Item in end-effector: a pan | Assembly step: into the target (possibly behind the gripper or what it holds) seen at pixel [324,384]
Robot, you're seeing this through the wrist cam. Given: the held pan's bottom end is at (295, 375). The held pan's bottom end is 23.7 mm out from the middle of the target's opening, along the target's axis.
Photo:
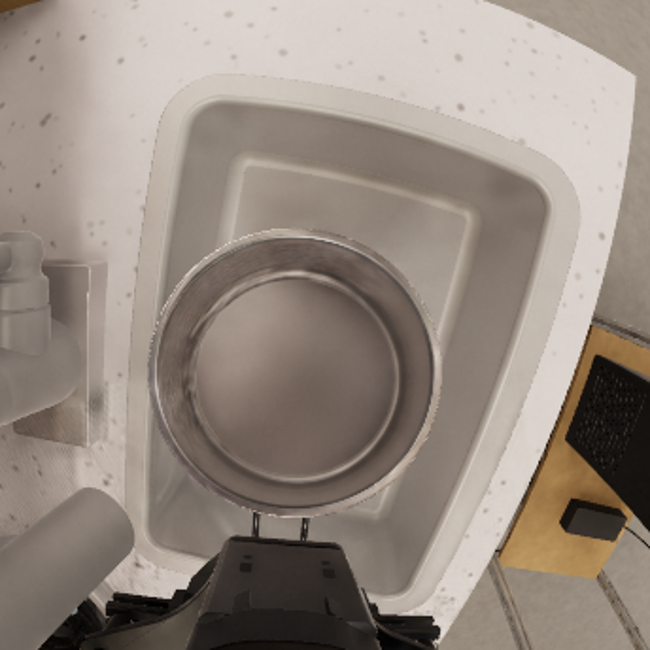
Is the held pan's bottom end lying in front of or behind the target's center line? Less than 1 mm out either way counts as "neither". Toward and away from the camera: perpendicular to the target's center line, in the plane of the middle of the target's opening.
In front
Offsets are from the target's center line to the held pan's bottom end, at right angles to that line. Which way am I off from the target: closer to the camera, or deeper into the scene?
Closer to the camera.
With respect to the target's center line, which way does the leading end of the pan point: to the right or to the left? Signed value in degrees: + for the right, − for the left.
-1
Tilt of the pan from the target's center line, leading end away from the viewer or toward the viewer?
Away
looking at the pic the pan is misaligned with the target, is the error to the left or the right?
to the left
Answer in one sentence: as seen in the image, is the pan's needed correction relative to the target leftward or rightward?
Its needed correction is rightward.
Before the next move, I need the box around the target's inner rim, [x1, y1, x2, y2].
[144, 97, 558, 603]
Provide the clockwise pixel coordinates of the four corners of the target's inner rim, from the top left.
(190, 97), (558, 188), (403, 603), (144, 548)
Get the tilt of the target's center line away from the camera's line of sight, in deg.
17°
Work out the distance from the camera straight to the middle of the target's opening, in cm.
19.5 cm
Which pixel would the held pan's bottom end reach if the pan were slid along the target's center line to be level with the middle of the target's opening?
(298, 361)
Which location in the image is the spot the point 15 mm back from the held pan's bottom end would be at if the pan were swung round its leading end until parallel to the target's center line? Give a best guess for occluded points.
(292, 387)
